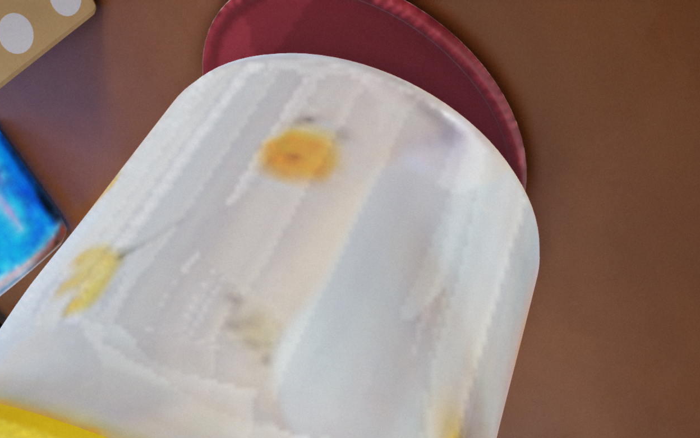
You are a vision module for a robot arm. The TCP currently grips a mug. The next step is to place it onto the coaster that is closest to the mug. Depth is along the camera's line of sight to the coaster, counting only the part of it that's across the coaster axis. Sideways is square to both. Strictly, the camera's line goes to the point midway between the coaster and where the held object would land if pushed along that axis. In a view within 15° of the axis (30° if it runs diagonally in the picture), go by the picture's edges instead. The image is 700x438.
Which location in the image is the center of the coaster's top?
(350, 143)
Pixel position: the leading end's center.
(348, 206)
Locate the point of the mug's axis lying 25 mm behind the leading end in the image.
(307, 290)
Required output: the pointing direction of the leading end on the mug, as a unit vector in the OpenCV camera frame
[0.34, -0.72, 0.61]
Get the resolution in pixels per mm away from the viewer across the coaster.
2.5
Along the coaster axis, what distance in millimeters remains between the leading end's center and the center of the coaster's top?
20.3 mm
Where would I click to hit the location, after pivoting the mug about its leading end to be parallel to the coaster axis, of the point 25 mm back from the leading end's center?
(292, 284)
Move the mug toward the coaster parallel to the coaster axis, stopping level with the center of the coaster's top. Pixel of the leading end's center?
(387, 151)
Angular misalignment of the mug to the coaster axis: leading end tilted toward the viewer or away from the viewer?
Away
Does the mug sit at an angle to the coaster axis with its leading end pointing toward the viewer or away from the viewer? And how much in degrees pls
Away, 4°
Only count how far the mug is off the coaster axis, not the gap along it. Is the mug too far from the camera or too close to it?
Too close to the camera, by 5.9 mm.
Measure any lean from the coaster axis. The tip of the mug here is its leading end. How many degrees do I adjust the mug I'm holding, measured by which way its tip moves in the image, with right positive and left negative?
7°
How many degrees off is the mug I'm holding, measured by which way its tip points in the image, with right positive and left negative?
-7°
